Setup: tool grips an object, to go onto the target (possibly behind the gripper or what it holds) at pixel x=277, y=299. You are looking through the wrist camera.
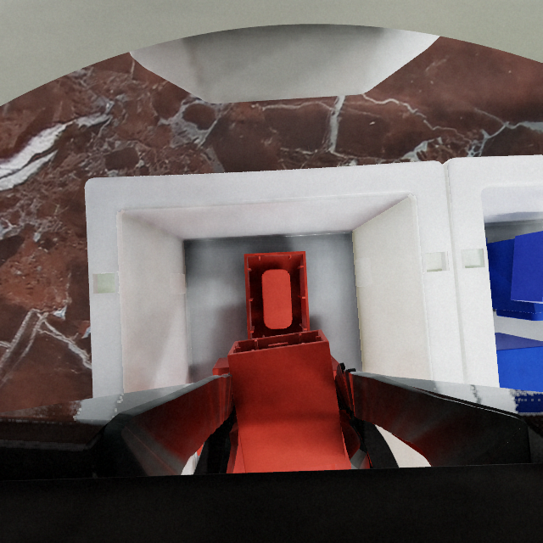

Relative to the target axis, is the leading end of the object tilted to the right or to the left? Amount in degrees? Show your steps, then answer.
Leading end at [285, 386]
10 mm back along its center line: [286, 400]
If it were straight, that would be at [287, 397]
The difference has a component of 1.7 px to the left
At about 3.02 px/mm, that's 1.7 / 3.02 = 0.6 mm
Its tail end leans asin(0.6 / 10) = 3° that way, so its leading end points to the right
Final answer: Right, 3°
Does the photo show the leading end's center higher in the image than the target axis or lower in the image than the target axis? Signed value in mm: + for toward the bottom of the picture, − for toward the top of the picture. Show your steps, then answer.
Leading end at [285, 386], target at [277, 299]
Gap along the axis ≈ 39.3 mm
Pushed straight on, it lands at [279, 358]
Its miss has a component of 59.6 px toward the bottom of the picture
Scale that way ≈ 1.99 px/mm
Offset = 59.6 / 1.99 = 29.9 mm
Final answer: 29.9
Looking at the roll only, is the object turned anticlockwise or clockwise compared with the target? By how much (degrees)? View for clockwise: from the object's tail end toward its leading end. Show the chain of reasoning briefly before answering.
Across its leading end, its midline runs from [242, 392] to [328, 380]
Matched to the target, that would run from [242, 388] to [329, 385]
So it's rolled about 6° anticlockwise
Final answer: Anticlockwise, 6°
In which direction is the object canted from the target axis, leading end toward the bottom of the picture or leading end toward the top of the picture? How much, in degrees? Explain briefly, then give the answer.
Leading end at [285, 386]
10 mm back along its center line: [286, 400]
If it were straight, that would be at [287, 397]
The difference has a component of 2.4 px toward the bottom of the picture
At about 3.09 px/mm, that's 2.4 / 3.09 = 0.8 mm
Its tail end leans asin(0.8 / 10) = 5° that way, so its leading end points toward the top of the picture
Final answer: Up, 5°
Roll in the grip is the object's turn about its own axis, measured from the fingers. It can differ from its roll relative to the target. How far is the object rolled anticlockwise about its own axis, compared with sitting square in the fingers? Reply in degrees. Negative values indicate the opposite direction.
5
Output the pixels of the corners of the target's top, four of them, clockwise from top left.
[243, 253], [306, 250], [311, 345], [247, 348]
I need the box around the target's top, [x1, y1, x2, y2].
[243, 250, 311, 348]
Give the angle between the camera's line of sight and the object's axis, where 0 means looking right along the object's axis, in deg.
24°
